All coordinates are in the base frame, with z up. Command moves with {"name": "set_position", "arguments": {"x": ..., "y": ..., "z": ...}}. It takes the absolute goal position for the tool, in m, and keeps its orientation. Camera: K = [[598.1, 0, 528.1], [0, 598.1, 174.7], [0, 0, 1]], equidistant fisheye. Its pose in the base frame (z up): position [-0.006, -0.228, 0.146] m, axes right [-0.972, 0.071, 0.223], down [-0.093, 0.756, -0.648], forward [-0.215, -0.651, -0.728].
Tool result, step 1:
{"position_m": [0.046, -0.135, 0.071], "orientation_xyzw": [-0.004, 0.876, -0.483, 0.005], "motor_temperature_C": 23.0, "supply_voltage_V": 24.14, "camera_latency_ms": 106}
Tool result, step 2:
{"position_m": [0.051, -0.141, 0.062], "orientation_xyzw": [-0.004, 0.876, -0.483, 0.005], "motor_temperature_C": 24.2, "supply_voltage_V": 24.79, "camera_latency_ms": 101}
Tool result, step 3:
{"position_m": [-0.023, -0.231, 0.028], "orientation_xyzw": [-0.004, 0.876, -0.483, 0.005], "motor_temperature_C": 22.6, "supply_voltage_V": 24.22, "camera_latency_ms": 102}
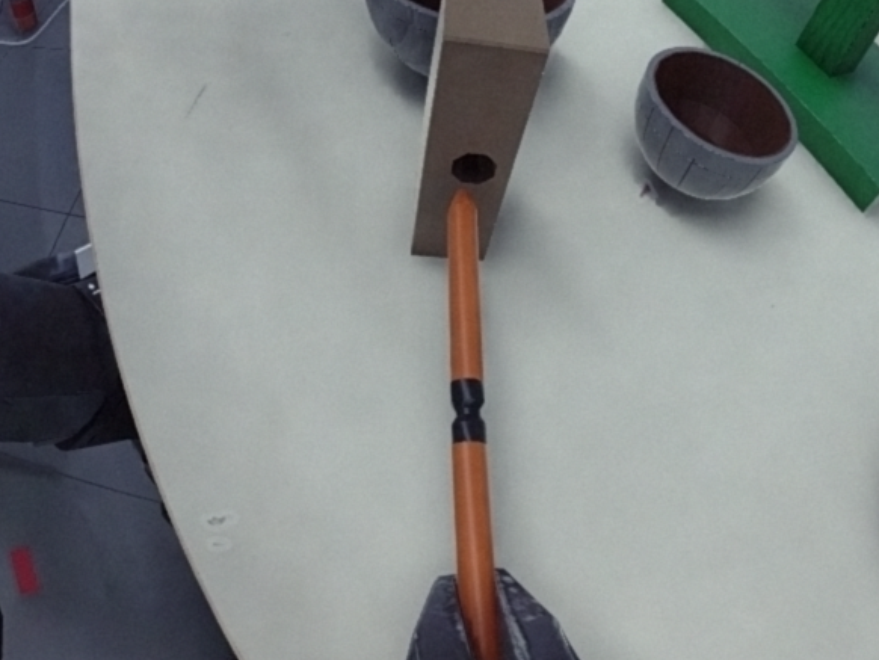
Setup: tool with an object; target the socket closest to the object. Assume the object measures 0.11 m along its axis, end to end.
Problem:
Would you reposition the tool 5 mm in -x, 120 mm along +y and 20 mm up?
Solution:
{"name": "set_position", "arguments": {"x": -0.028, "y": -0.111, "z": 0.048}}
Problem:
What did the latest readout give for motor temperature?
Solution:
22.6 C
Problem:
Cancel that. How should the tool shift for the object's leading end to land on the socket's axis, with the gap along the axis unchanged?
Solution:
{"name": "set_position", "arguments": {"x": -0.025, "y": -0.231, "z": 0.034}}
